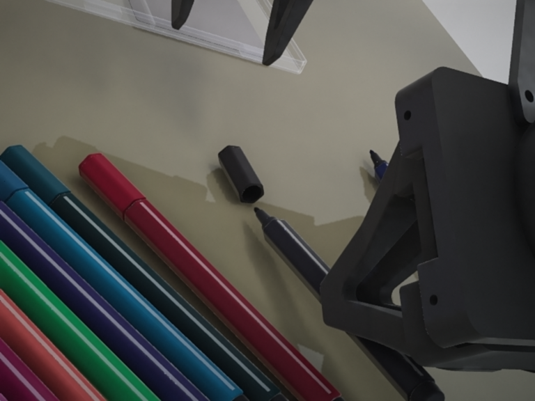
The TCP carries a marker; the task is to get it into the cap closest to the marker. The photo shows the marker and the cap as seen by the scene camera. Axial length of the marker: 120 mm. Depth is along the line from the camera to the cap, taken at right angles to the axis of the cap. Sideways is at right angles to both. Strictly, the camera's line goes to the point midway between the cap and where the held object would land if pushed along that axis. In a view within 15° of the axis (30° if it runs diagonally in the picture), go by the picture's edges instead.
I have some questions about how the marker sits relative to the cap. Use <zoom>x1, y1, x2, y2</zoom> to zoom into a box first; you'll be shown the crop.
<zoom>190, 180, 300, 290</zoom>
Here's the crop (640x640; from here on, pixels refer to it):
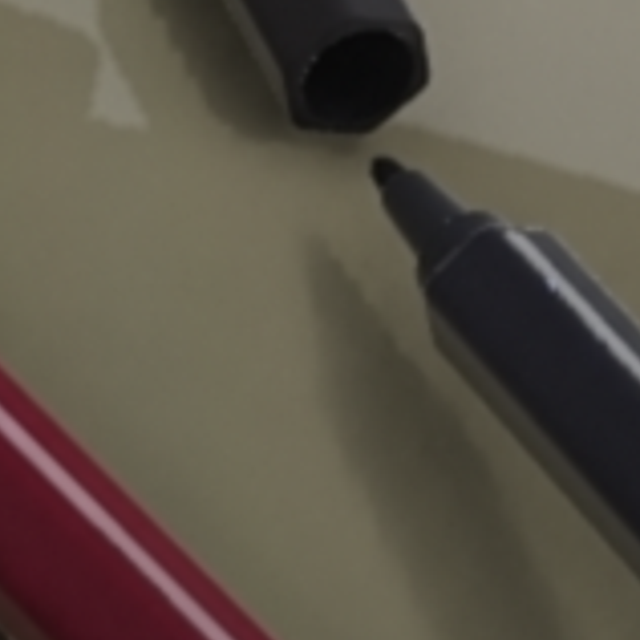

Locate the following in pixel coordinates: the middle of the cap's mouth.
(358, 77)

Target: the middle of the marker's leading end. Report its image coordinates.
(374, 158)

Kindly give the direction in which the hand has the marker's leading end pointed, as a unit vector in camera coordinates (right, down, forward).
[-0.45, -0.48, 0.75]

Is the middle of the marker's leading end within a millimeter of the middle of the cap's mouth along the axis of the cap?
no

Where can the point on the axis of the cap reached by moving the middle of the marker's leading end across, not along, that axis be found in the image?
(409, 165)

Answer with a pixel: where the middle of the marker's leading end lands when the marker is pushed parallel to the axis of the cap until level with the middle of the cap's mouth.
(324, 70)

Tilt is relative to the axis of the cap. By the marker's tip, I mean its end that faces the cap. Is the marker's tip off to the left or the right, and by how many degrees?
The left, 8°

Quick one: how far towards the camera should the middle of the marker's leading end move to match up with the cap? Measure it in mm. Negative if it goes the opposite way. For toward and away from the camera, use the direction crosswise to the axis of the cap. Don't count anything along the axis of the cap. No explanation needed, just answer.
-2

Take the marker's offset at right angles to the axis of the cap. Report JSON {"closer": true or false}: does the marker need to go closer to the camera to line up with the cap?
{"closer": false}

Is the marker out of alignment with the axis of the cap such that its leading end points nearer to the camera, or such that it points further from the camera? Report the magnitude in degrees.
further, 6 degrees

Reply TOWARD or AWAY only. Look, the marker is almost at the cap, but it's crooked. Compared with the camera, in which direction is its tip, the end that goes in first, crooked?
AWAY
